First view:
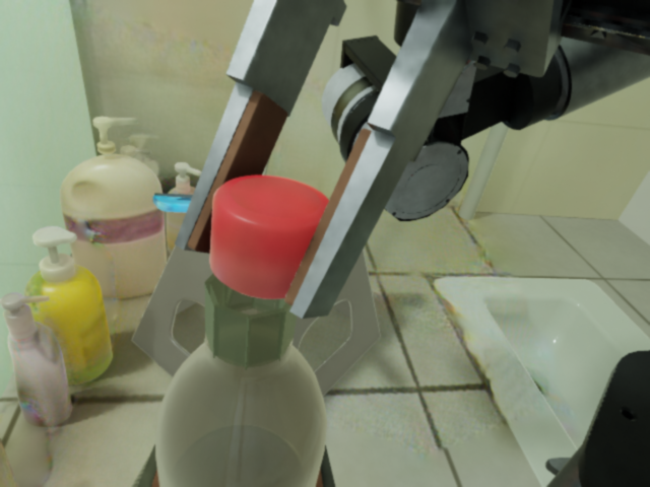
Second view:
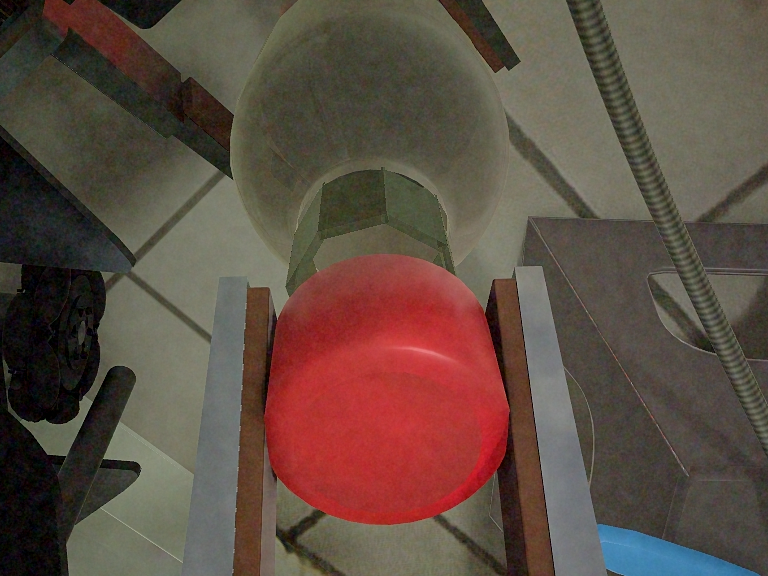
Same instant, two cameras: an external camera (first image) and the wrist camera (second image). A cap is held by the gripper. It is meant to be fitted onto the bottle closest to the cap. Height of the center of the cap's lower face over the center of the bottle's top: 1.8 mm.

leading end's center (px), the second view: (381, 339)
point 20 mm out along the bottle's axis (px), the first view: (258, 224)
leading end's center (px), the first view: (266, 268)
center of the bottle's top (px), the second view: (375, 296)
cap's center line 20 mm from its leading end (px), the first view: (274, 206)
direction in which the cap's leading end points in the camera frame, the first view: [-0.17, 0.85, 0.50]
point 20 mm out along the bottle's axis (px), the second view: (376, 373)

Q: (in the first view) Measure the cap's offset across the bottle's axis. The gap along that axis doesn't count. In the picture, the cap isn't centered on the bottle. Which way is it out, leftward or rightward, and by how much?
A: Rightward, 3.2 mm

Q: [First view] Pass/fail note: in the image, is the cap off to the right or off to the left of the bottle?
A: Off to the right
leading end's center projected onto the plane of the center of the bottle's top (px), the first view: (265, 273)

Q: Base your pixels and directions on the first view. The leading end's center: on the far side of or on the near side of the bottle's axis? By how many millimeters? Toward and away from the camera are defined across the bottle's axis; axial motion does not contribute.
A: far side, 5.5 mm

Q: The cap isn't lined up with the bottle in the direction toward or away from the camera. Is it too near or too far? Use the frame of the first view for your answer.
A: Too far

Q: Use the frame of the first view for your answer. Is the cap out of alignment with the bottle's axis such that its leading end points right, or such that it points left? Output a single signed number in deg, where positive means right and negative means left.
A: -1
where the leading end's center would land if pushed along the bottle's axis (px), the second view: (381, 333)

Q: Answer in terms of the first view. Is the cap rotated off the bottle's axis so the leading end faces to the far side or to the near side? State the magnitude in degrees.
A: near side, 4°
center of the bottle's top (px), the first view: (253, 285)

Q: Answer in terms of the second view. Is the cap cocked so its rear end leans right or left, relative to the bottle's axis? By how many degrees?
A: right, 1°

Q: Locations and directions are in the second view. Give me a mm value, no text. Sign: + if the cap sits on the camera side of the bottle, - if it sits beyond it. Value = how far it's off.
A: -6.3

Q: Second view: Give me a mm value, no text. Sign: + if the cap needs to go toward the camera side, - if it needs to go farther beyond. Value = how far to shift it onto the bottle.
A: 6.3
